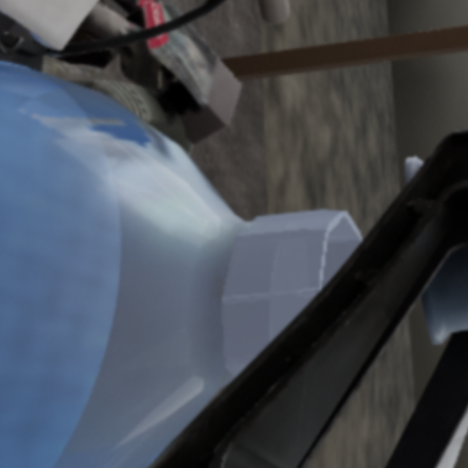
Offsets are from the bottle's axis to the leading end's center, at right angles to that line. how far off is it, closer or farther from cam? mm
farther, 7.3 mm

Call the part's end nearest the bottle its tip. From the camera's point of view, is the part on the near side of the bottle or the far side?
The far side.

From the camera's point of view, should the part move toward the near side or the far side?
Toward the near side.

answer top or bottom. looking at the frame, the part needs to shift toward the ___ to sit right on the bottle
bottom

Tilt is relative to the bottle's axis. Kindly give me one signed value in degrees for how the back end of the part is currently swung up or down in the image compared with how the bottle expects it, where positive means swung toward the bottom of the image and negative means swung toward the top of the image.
-4°

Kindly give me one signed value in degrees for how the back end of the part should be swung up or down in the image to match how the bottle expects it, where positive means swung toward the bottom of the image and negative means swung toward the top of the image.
+4°

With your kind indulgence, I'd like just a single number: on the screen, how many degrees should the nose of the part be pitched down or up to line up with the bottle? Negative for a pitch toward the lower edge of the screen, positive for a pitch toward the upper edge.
+4°

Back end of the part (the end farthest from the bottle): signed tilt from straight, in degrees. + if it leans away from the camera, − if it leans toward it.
6°

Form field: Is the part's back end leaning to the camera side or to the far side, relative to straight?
The back end leans 6° to the far side.

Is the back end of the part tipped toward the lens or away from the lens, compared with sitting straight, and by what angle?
Away from the lens, 6°
